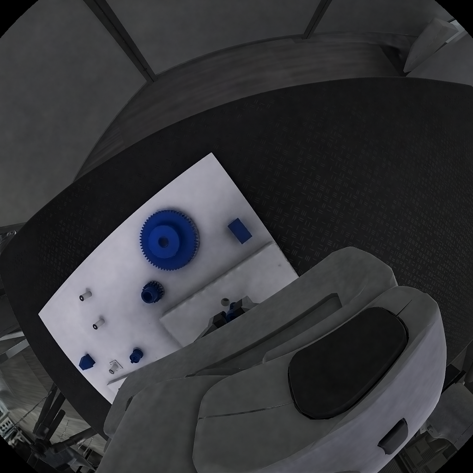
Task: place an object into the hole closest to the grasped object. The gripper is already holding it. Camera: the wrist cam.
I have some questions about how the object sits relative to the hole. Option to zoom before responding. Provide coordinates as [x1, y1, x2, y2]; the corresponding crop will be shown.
[190, 270, 290, 370]
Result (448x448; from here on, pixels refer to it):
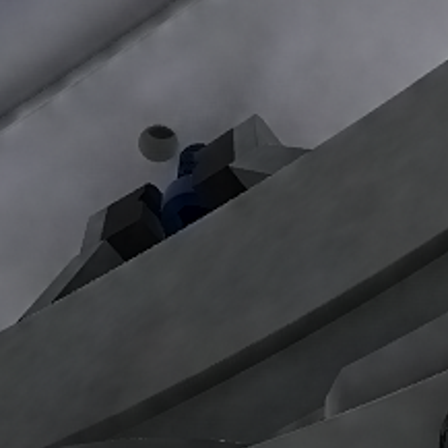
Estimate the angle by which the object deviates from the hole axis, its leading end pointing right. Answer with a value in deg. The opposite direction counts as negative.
1
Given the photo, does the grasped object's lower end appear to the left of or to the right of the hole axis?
Right
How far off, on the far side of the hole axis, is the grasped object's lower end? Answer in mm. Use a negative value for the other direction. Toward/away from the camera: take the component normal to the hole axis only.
-2
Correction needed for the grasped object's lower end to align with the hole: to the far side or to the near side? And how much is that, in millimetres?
Far side, 2 mm
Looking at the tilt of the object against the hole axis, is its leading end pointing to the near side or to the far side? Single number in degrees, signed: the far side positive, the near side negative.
-1
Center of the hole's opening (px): (158, 144)
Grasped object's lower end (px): (198, 159)
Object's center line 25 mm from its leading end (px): (194, 214)
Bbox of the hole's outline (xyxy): [138, 125, 178, 161]
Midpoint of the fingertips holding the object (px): (196, 188)
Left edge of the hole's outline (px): (138, 141)
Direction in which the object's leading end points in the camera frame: [0.02, -0.11, 0.99]
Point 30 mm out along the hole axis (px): (149, 202)
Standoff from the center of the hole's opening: 11 mm
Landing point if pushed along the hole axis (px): (199, 140)
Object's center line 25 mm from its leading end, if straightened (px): (195, 211)
